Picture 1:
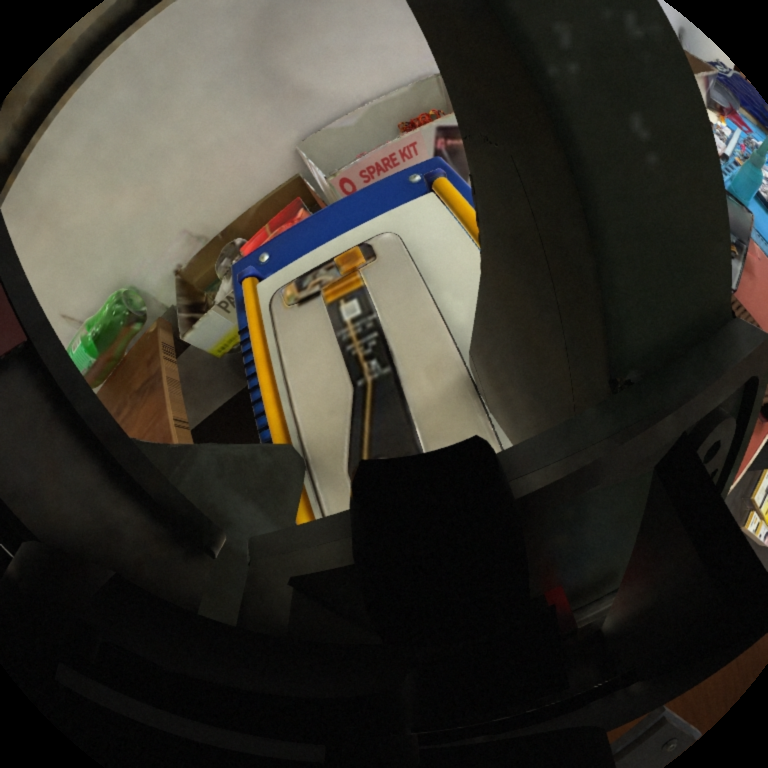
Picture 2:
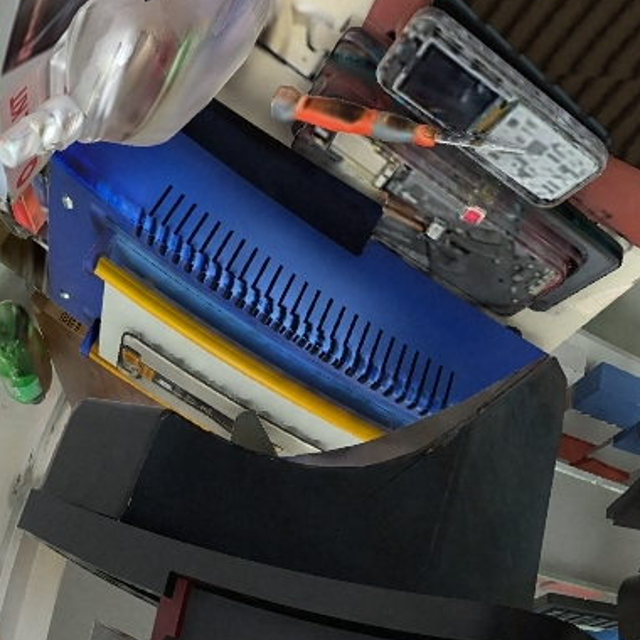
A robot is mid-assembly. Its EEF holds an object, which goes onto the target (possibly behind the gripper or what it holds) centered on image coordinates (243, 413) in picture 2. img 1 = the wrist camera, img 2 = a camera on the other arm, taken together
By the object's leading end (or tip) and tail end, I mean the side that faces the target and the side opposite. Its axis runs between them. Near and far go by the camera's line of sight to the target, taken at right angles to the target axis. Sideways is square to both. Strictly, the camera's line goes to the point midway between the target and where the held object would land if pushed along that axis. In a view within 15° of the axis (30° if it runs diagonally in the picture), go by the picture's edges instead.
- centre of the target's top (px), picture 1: [421, 413]
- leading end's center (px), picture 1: [380, 412]
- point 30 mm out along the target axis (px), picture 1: [403, 395]
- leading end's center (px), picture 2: [228, 418]
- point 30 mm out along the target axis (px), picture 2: [226, 457]
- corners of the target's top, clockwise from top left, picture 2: [101, 275], [427, 469], [355, 500], [93, 352]
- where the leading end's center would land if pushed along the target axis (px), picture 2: [230, 414]
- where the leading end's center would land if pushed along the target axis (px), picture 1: [382, 414]
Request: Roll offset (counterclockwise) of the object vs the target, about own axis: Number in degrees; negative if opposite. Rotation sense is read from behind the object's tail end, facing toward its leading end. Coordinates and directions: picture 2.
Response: -1
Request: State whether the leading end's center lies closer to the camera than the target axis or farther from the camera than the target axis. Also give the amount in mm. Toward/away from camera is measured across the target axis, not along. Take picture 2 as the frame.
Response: 13.2 mm farther
